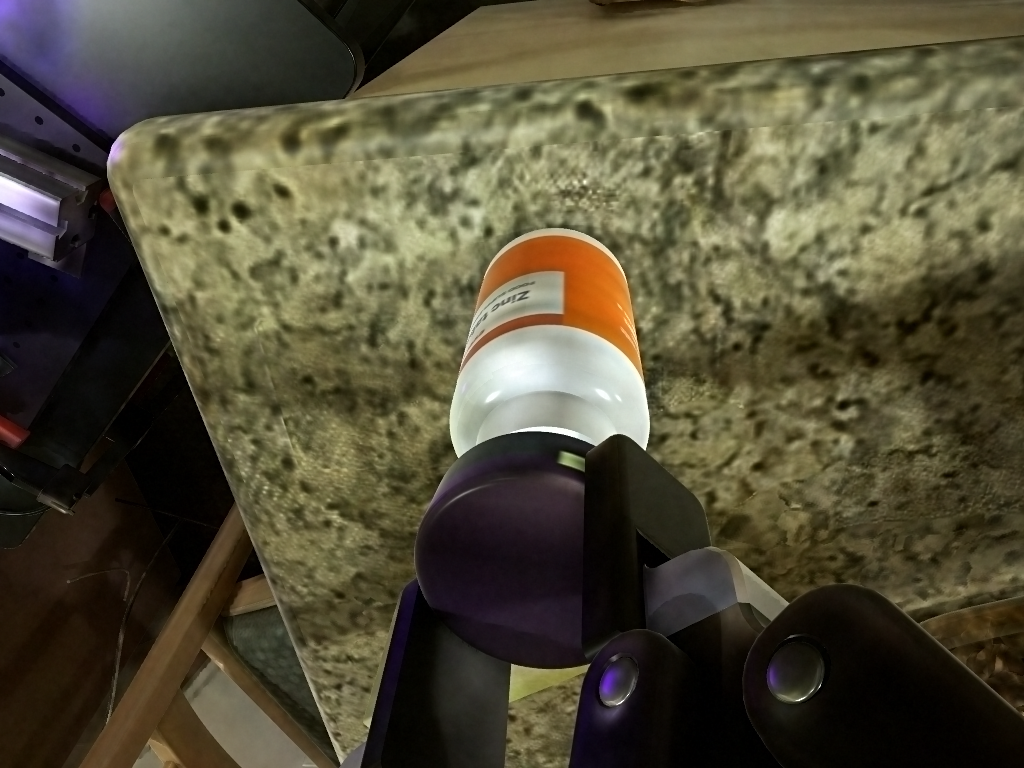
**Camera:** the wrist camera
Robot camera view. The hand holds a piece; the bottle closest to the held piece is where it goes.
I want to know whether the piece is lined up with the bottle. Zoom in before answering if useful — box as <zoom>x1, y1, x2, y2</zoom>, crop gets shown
<zoom>250, 218, 800, 768</zoom>
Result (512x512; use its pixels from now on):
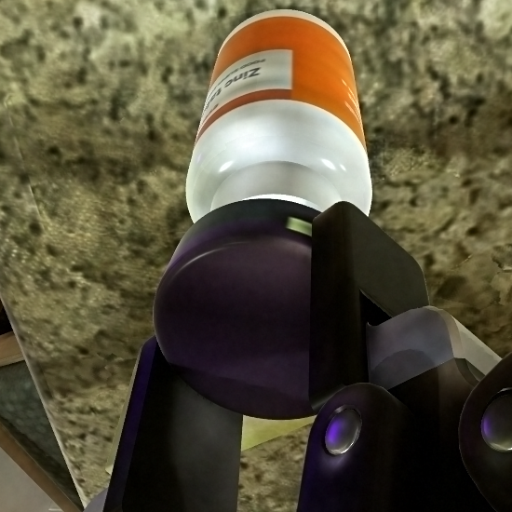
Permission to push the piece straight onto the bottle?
No. Tilt the piece's rear end 7° right and 7° to the far side, pivoting on its leading end. Shift the piece 16.3 mm to the far side. Then push it straight on.
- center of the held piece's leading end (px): x=273, y=289
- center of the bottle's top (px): x=275, y=251
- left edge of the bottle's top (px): x=204, y=248
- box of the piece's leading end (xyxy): [171, 197, 379, 370]
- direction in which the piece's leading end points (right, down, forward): [0.18, -0.42, 0.89]
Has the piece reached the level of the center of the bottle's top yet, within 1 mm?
no
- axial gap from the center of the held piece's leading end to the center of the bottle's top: 29.7 mm
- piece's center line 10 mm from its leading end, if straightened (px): x=271, y=329
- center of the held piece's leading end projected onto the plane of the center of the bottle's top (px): x=277, y=196
